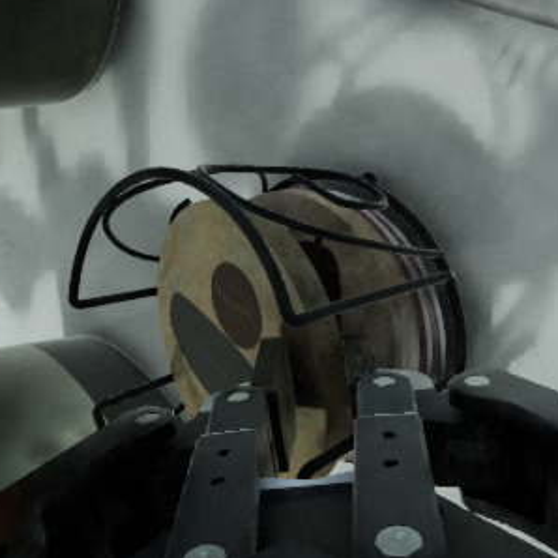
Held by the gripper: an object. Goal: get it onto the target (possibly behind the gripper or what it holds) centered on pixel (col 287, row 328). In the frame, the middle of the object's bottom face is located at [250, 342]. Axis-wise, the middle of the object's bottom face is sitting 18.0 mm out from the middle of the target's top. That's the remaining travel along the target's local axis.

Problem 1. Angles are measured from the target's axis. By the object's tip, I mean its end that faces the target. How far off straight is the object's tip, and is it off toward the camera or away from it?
9°, toward the camera

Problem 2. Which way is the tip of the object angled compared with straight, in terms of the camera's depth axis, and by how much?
Toward the camera, 9°
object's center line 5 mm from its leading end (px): [238, 346]
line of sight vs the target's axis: 47 degrees
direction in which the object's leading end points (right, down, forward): [0.81, -0.20, 0.56]
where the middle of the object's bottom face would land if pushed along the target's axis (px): [287, 330]
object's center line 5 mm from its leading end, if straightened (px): [239, 346]
